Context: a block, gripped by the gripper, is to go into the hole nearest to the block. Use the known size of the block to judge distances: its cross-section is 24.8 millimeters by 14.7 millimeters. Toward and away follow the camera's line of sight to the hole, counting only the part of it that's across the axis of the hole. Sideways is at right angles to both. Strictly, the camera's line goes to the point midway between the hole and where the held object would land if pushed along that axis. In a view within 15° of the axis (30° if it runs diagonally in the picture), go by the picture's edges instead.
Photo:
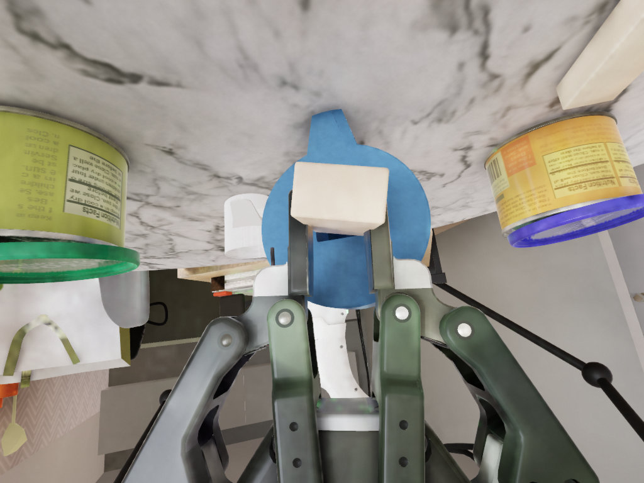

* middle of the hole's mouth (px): (341, 221)
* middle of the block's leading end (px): (340, 219)
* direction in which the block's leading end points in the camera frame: [0.06, 0.03, 1.00]
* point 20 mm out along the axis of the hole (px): (335, 208)
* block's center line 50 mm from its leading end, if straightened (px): (319, 178)
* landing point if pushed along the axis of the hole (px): (341, 221)
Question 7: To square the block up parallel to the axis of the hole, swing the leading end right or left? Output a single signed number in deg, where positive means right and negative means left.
2
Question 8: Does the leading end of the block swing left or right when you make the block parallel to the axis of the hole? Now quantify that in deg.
right, 2°
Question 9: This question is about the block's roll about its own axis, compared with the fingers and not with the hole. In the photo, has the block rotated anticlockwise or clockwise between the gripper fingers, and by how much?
It has rotated 7° clockwise between the fingers.
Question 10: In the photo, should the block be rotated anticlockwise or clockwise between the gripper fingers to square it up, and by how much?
It should be rotated 7° anticlockwise between the fingers.
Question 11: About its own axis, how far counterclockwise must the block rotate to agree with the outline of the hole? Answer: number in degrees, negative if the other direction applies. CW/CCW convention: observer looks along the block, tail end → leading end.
13
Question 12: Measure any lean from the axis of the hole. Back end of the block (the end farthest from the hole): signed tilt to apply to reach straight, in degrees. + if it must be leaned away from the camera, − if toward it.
14°
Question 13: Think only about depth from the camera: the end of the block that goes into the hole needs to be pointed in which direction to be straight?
Toward the camera
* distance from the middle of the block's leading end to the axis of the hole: 0.1 mm
